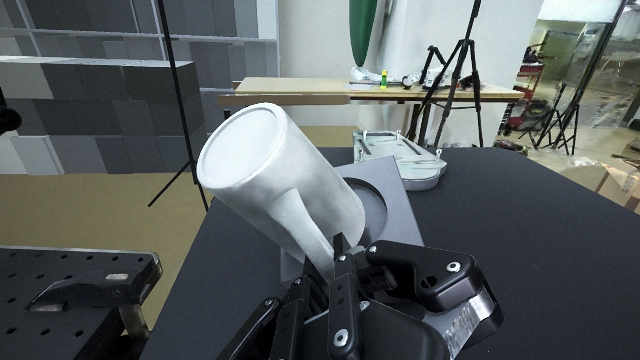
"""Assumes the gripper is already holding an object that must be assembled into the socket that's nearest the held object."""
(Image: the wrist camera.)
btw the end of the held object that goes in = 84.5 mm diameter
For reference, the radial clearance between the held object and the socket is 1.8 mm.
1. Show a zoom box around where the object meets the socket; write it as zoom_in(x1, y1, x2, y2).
zoom_in(100, 60, 400, 360)
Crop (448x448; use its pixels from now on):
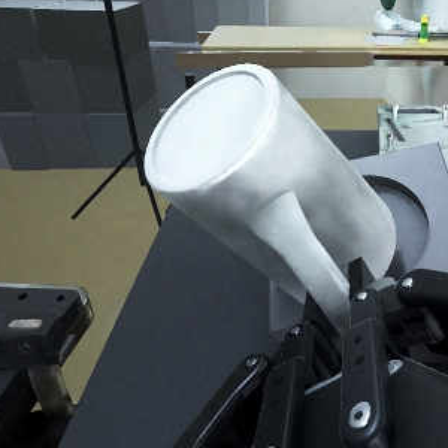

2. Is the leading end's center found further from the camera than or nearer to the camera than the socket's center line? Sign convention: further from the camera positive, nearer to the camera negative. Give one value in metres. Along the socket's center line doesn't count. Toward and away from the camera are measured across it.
-0.010

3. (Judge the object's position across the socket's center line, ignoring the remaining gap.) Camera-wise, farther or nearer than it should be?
Nearer

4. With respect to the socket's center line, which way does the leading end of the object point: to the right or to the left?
Right

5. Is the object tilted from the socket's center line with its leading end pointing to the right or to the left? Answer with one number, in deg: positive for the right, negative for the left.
+13.0
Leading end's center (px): (334, 243)
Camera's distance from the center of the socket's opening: 28.0 cm
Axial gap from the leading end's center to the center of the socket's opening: 0.010 m
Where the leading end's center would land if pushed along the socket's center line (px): (337, 250)
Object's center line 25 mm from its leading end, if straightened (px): (326, 225)
